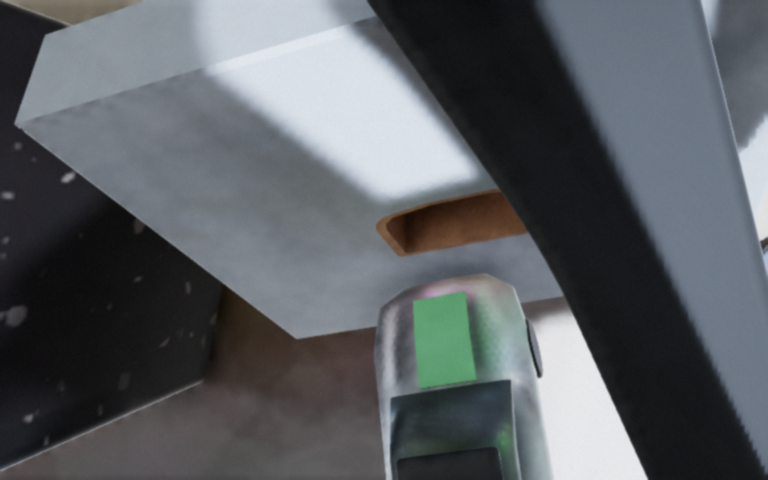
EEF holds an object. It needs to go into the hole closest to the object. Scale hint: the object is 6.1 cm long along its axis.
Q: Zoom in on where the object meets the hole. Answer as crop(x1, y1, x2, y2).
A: crop(270, 70, 680, 480)
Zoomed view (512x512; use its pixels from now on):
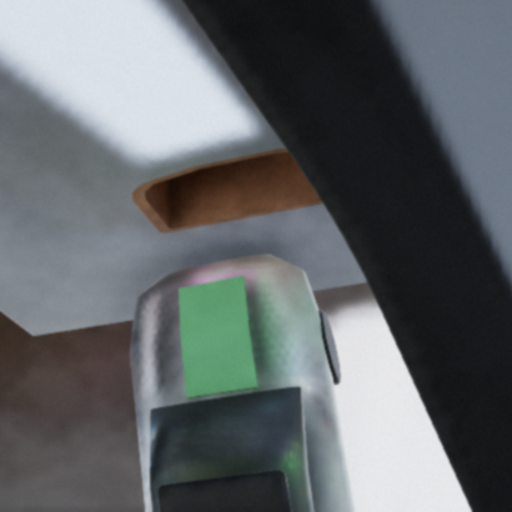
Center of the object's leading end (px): (217, 266)
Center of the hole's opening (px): (253, 187)
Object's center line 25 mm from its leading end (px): (244, 466)
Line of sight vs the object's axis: 68 degrees
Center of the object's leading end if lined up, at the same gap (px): (257, 222)
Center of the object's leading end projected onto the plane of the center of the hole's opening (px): (214, 234)

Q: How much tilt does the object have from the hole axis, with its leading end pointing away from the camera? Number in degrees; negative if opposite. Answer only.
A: -3

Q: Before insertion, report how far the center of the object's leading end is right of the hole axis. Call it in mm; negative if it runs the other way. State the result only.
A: -5.4

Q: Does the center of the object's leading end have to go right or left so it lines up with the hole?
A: Right

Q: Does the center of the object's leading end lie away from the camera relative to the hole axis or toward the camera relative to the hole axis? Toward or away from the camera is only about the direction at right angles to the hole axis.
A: Away

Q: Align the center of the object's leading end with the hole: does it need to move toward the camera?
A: Yes
